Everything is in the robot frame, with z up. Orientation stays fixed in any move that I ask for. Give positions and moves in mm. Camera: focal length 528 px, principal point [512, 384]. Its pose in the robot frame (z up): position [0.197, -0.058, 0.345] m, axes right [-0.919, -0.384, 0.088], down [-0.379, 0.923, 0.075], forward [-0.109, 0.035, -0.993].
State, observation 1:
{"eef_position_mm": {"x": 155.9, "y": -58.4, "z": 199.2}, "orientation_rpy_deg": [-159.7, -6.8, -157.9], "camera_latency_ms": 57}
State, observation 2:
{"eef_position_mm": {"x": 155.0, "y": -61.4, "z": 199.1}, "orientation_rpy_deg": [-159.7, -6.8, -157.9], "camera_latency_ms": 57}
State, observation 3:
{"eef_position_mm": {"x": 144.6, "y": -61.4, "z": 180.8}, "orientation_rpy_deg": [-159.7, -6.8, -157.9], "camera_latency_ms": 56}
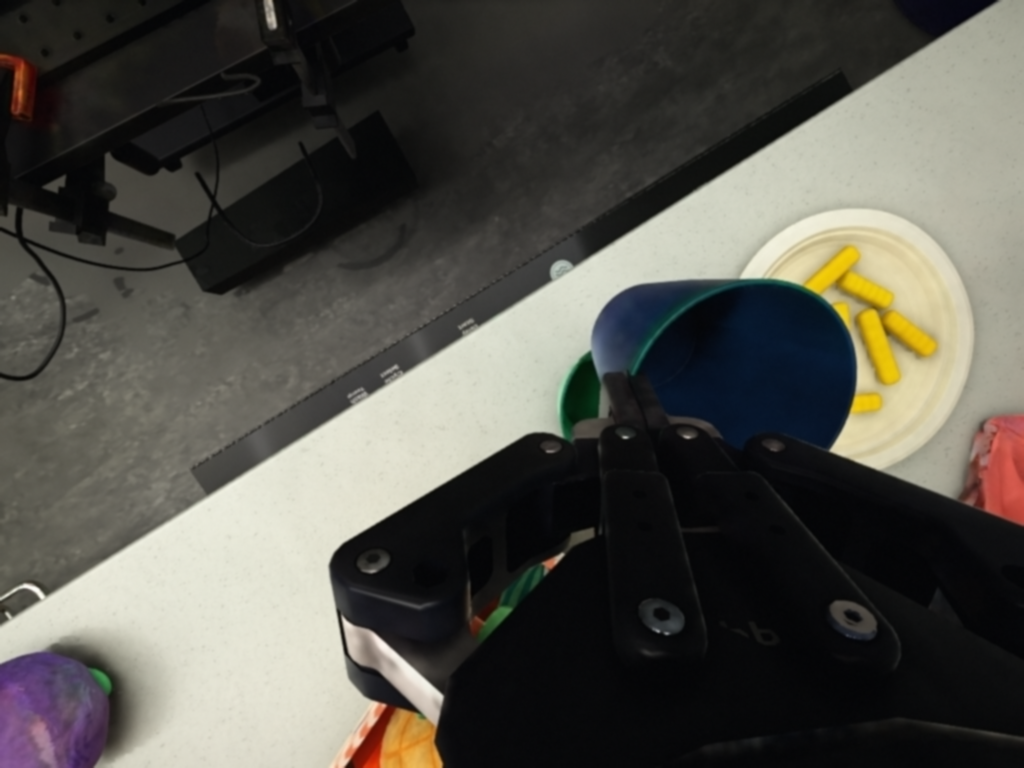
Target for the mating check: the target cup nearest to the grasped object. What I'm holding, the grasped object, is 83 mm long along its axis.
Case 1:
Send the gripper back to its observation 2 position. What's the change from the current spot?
{"x": 10.4, "y": 0.0, "z": 18.3}

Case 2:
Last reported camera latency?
56 ms

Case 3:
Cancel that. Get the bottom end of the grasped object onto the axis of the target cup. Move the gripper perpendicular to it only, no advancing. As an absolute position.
{"x": 126.5, "y": -29.0, "z": 180.8}
